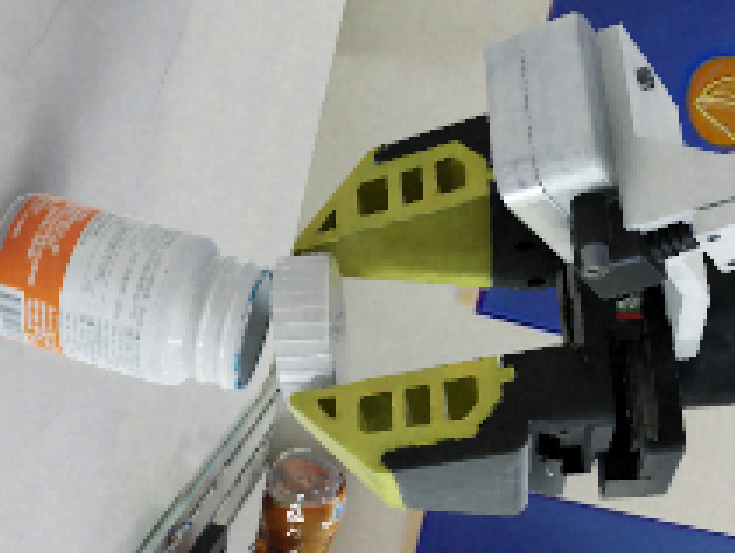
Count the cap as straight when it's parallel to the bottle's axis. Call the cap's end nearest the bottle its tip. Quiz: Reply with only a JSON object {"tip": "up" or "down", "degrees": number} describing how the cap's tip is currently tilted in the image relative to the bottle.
{"tip": "down", "degrees": 18.5}
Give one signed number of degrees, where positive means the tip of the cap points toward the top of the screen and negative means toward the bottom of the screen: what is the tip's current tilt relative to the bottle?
-18.5
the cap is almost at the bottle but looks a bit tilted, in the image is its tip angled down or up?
its tip is angled down.
